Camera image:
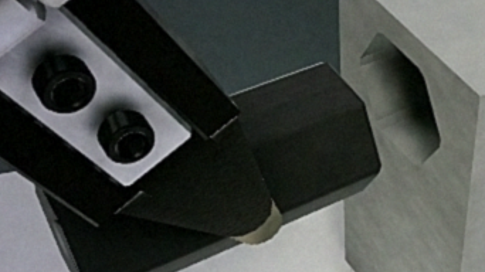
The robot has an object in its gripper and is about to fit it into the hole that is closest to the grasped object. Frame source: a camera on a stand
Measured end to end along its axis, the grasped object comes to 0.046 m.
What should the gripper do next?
It's lined up and straight, so push it straight in.
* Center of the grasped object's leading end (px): (348, 125)
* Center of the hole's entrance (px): (398, 101)
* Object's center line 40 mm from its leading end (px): (102, 222)
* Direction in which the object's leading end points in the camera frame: [0.81, -0.36, 0.46]
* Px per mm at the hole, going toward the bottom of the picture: 6.0
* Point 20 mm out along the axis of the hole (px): (292, 146)
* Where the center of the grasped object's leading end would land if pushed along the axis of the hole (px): (399, 103)
